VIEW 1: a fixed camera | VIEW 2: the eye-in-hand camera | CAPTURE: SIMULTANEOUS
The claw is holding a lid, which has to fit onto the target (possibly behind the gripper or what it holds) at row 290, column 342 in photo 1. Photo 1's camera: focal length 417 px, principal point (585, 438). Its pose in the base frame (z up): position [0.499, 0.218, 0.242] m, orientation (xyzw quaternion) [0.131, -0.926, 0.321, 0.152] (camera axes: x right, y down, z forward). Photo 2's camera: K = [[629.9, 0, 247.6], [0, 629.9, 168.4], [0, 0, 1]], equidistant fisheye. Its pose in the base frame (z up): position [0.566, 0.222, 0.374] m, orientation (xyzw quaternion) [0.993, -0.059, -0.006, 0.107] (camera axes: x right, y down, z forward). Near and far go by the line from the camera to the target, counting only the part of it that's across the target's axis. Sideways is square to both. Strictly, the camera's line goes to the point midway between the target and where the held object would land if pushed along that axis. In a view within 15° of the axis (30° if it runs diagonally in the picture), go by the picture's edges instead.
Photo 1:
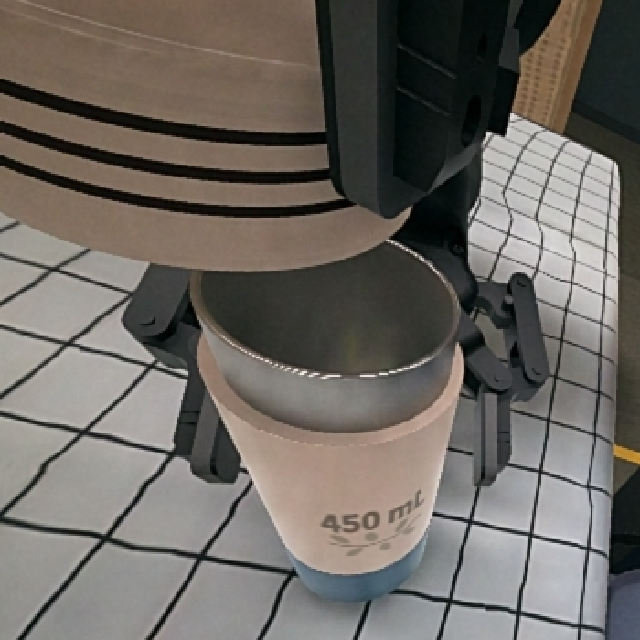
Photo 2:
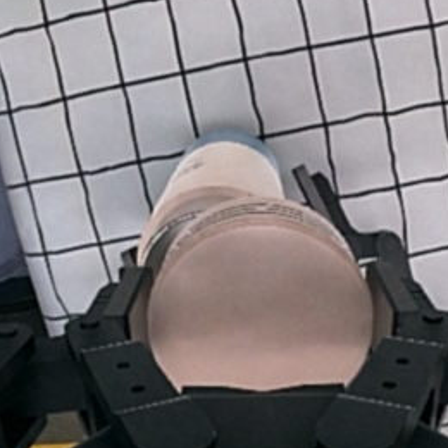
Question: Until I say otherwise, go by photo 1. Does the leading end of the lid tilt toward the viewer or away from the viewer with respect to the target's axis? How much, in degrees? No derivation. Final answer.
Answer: Away, 2.2°

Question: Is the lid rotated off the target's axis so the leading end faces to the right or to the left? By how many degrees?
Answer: Right, 1.5°

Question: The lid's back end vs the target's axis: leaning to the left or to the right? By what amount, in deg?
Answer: Left, 1.5°

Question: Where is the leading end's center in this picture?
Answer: (220, 149)

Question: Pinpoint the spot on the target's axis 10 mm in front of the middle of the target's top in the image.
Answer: (339, 253)

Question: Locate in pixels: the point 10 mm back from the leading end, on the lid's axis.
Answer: (199, 81)

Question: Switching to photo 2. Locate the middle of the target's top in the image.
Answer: (214, 284)

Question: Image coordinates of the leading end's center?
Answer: (259, 294)

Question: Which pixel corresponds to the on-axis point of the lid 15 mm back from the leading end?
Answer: (260, 312)

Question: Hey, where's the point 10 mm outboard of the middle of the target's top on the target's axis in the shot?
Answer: (212, 295)

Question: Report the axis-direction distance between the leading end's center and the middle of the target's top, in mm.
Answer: 25.9 mm

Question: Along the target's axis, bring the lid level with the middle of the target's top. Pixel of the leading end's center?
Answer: (258, 264)

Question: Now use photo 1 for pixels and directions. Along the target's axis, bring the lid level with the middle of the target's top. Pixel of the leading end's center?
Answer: (253, 273)

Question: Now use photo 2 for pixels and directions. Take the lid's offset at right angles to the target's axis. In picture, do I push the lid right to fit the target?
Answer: No

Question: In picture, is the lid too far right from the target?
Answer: Yes
